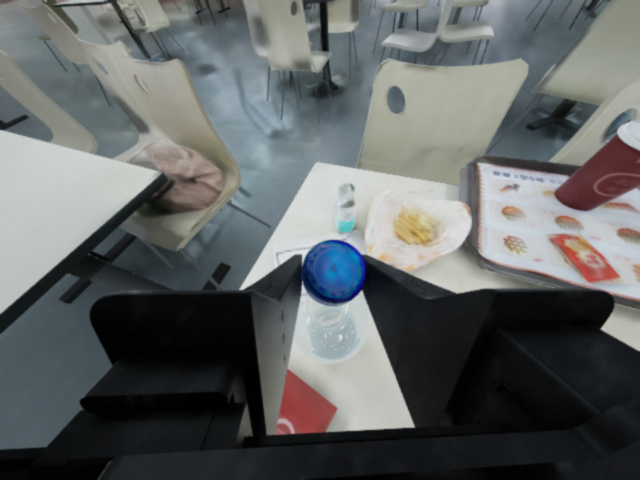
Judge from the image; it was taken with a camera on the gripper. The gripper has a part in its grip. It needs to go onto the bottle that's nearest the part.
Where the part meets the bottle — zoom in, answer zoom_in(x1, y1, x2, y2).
zoom_in(260, 220, 400, 360)
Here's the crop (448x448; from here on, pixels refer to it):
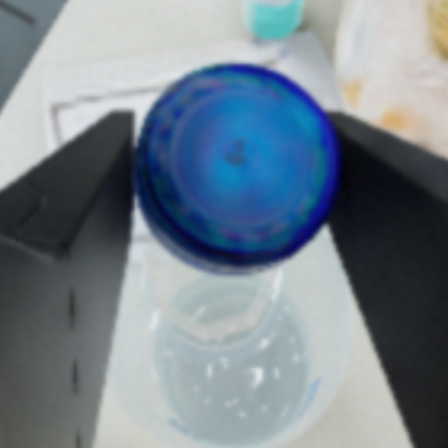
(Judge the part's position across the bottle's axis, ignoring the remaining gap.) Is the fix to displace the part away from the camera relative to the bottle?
No
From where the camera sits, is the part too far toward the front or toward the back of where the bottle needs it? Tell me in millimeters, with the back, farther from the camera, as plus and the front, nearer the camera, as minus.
+6.9 mm
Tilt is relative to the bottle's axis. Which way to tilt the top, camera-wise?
Away from the camera.
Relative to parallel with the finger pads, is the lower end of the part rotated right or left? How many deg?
0 deg
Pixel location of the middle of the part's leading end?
(228, 178)
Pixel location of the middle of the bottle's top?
(210, 260)
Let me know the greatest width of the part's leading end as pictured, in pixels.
189
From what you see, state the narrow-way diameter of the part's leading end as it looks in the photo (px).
182
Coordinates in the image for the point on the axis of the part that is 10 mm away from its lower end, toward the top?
(236, 164)
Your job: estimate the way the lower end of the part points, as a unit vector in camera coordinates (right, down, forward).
[-0.07, 0.38, 0.92]
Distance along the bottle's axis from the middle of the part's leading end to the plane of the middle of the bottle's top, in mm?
Can't tell exactly when looking along the axis: probably 20 to 34 mm. A look from the side would help.
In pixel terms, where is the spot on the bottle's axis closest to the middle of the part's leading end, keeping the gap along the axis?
(201, 222)
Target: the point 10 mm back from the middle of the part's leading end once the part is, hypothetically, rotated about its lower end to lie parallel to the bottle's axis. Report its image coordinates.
(225, 155)
